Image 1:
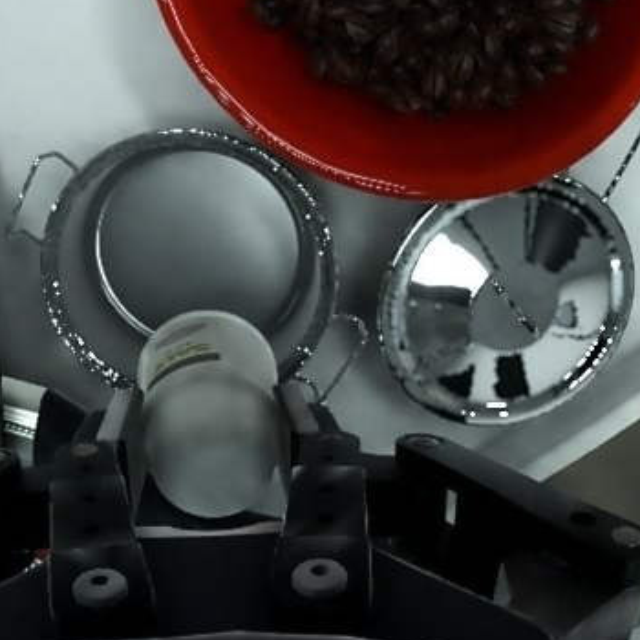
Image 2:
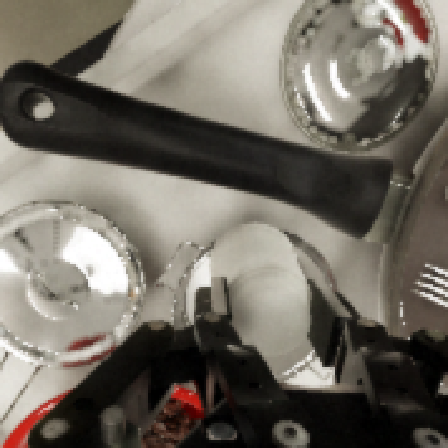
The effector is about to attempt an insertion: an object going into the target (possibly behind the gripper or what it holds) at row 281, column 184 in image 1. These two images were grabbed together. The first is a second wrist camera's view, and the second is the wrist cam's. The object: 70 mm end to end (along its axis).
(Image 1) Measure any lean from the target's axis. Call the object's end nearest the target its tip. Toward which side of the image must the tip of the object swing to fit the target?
Right
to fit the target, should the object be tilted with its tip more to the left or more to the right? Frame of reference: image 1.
right
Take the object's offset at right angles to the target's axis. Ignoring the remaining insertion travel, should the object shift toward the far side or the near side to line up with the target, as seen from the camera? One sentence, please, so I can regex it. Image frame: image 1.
It should shift toward the near side.
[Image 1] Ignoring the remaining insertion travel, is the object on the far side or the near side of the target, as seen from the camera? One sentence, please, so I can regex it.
It is on the far side.
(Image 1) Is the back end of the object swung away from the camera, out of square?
No
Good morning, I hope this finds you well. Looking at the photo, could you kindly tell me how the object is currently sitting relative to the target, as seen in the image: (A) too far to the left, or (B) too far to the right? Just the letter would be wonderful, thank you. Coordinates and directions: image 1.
B
